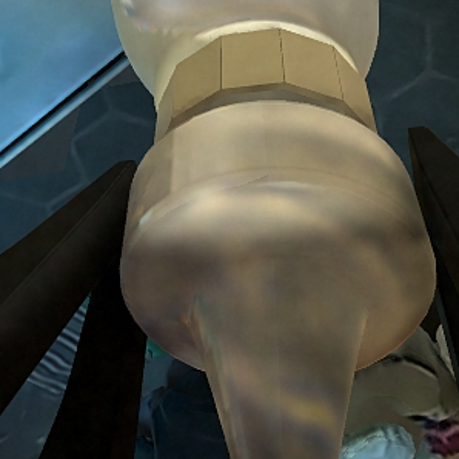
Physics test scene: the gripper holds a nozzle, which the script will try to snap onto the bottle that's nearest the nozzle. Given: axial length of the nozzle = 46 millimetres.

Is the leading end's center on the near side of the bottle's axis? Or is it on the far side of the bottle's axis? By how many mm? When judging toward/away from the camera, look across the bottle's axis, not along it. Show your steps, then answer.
Leading end at (269, 201), bottle at (267, 171)
Gap along the axis ≈ 10.1 mm
Pushed straight on, it lands at (267, 154)
Its miss has a component of 17.2 px to the near side
Scale that way ≈ 4.3 px/mm
Offset = 17.2 / 4.3 = 4.0 mm
Answer: 4.0 mm to the near side

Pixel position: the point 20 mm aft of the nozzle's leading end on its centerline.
(267, 316)

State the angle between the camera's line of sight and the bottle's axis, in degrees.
46
